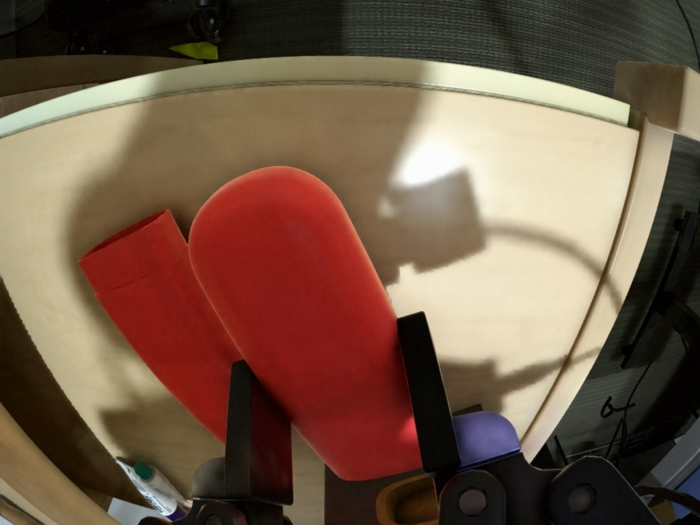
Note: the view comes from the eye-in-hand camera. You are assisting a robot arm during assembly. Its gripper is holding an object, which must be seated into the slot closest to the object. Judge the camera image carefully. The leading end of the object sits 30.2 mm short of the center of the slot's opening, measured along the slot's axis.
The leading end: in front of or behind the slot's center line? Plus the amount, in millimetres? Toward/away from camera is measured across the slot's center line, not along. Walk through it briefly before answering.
Leading end at (388, 452), slot at (436, 496)
Gap along the axis ≈ 30.2 mm
Pushed straight in, it lands at (407, 482)
Its miss has a component of 26.1 px away from the viewer
Scale that way ≈ 2.02 px/mm
Offset = 26.1 / 2.02 = 12.9 mm
=> Behind, 12.9 mm

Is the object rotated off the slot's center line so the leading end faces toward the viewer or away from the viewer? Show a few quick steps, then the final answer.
Leading end at (388, 452)
50 mm back along its center line: (338, 372)
If it were straight, that would be at (337, 367)
The difference has a component of 4.5 px toward the viewer
At about 2.45 px/mm, that's 4.5 / 2.45 = 1.8 mm
Its back end leans asin(1.8 / 50) = 2° that way, so its leading end points away from the viewer
=> Away

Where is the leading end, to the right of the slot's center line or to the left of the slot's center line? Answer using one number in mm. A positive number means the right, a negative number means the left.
-7.5

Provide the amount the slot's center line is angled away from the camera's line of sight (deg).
22°

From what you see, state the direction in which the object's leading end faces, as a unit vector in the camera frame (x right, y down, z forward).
[0.34, 0.81, 0.48]
